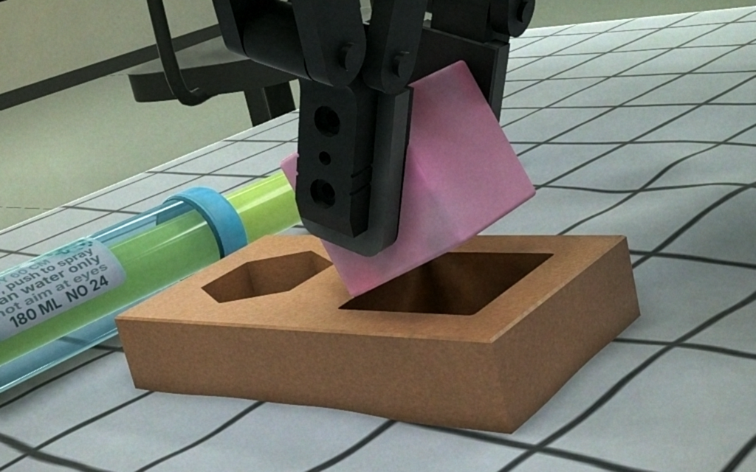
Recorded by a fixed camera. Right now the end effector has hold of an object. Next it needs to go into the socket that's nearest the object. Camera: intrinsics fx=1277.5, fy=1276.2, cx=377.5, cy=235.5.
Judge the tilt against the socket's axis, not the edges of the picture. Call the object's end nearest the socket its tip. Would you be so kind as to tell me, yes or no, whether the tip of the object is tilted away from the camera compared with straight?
No
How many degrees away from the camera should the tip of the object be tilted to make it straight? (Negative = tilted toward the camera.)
13.4°
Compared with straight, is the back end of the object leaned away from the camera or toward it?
Away from the camera
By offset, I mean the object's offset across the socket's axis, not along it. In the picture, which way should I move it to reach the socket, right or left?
left
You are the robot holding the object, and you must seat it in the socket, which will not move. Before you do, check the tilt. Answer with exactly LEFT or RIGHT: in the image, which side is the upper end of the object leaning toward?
LEFT
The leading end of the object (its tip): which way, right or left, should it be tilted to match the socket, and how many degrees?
Left, 16.7°
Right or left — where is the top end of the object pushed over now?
It is pushed over to the left.
